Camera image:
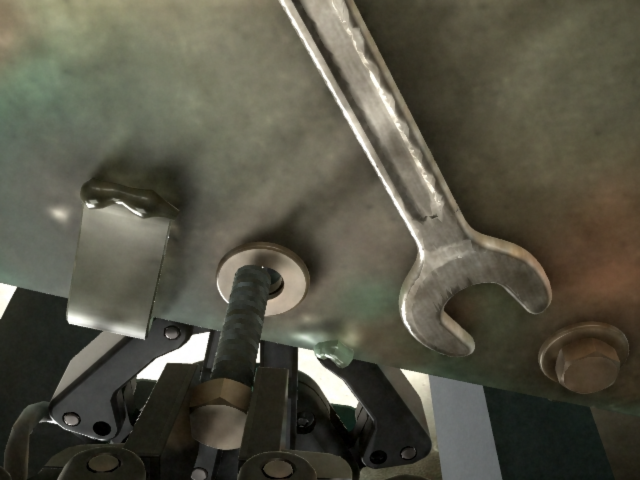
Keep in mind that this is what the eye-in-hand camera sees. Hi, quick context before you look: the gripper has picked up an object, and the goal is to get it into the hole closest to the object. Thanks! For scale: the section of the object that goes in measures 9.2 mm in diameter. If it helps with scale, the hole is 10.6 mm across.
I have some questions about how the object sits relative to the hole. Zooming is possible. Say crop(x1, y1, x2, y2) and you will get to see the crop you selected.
crop(170, 230, 330, 390)
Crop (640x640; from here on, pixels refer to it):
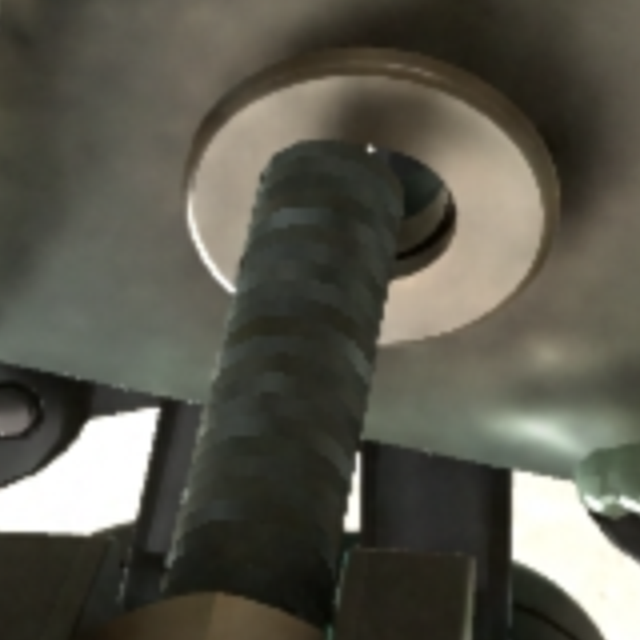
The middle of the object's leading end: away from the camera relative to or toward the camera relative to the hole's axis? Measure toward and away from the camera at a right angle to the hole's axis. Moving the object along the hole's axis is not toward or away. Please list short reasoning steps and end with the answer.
Leading end at [333, 187], hole at [369, 214]
Gap along the axis ≈ 1.5 mm
Pushed straight in, it lands at [335, 172]
Its miss has a component of 37.9 px toward the camera
Scale that way ≈ 12.21 px/mm
Offset = 37.9 / 12.21 = 3.1 mm
Final answer: Toward
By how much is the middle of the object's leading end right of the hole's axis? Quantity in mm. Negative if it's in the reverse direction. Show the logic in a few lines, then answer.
Leading end at [333, 187], hole at [369, 214]
Gap along the axis ≈ 1.5 mm
Pushed straight in, it lands at [335, 172]
Its miss has a component of 39.3 px left
Scale that way ≈ 15.97 px/mm
Offset = 39.3 / 15.97 = 2.5 mm
Final answer: -2.5
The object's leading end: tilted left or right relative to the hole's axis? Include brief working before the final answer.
Leading end at [333, 187]
30 mm back along its center line: [256, 545]
If it were straight, that would be at [284, 540]
The difference has a component of 27.1 px left
At about 18.52 px/mm, that's 27.1 / 18.52 = 1.5 mm
Its back end leans asin(1.5 / 30) = 3° that way, so its leading end points right
Final answer: Right
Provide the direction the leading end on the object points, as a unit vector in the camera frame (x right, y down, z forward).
[0.07, -0.61, 0.79]
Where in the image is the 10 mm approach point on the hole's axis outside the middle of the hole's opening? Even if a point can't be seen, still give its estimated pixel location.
[356, 321]
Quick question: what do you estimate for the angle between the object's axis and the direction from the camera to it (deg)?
41 deg
